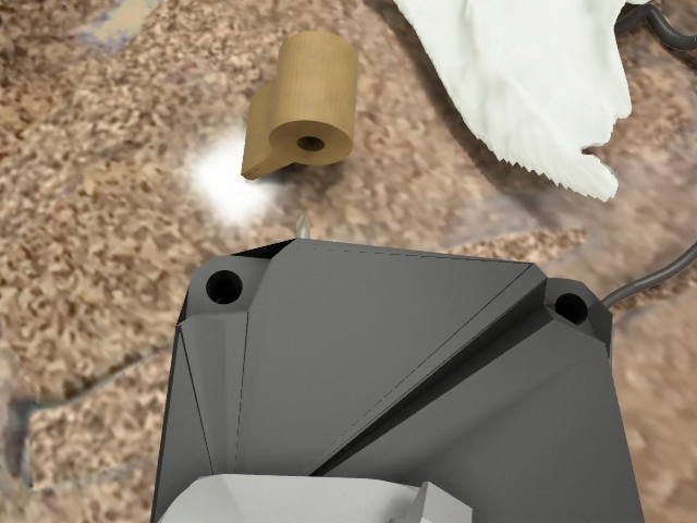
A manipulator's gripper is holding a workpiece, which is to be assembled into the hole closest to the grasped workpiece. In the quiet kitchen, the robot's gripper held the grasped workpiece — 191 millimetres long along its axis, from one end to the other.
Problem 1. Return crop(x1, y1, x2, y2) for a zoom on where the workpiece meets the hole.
crop(220, 130, 360, 270)
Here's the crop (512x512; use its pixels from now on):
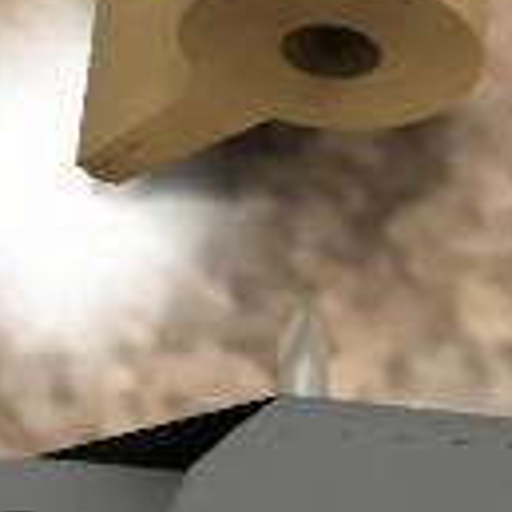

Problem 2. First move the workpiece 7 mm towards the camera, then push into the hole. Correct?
No. Tilt the workpiece's tail end 2.9° left and 17.2° away from the camera, pivoting on its leading end. Then make that move, and slide it straight in.
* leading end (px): (304, 308)
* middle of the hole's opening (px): (331, 52)
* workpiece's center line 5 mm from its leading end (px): (303, 346)
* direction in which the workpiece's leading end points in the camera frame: [-0.03, -0.79, 0.61]
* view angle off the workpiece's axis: 47.9°
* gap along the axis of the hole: 25 mm
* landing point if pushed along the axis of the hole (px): (325, 89)
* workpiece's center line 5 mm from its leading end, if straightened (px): (300, 354)
